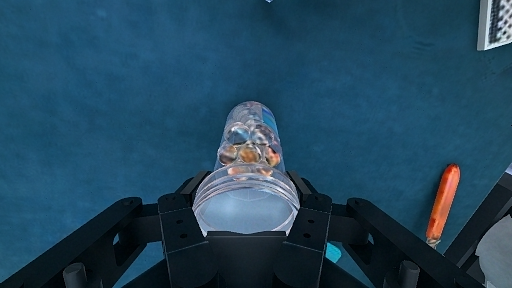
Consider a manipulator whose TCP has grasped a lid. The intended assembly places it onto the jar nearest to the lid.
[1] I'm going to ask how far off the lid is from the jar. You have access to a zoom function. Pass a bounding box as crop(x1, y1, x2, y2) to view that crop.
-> crop(180, 108, 360, 288)
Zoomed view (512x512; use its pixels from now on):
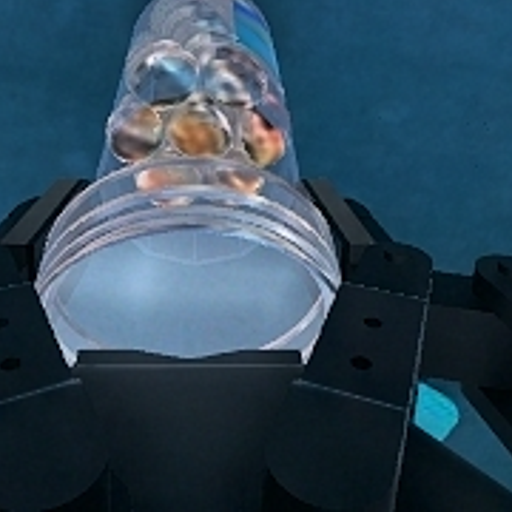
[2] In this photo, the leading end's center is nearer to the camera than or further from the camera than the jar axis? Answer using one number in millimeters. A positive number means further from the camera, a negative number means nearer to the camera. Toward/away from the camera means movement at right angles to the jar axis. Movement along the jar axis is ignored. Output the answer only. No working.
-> 0.7
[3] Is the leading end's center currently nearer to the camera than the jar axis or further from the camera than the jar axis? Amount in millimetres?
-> 0.7 mm further
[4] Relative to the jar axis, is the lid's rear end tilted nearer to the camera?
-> No
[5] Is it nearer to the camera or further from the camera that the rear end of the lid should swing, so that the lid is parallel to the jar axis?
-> Nearer
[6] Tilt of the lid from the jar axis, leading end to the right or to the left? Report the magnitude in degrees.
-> 0°
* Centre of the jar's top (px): (198, 181)
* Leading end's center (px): (191, 272)
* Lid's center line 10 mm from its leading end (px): (191, 313)
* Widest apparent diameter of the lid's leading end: 290 px
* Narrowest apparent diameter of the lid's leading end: 211 px
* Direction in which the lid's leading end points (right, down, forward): [-0.04, -0.51, 0.86]
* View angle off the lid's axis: 45°
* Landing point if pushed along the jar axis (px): (190, 183)
